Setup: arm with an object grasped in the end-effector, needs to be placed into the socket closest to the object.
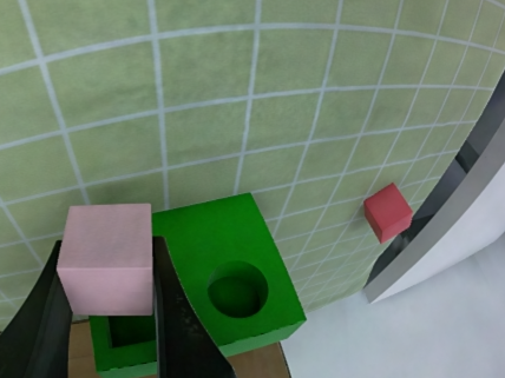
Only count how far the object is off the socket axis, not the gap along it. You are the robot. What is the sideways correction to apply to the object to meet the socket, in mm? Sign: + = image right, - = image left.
+6.6 mm

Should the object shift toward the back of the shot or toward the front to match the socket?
Toward the front

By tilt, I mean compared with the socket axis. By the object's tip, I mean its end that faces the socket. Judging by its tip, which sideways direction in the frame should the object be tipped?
Right

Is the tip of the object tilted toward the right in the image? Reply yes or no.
no

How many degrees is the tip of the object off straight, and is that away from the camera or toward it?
8°, toward the camera

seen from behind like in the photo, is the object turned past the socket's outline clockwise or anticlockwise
clockwise

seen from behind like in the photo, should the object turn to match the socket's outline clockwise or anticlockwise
anticlockwise

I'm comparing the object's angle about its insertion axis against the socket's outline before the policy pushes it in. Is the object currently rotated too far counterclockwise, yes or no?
No.
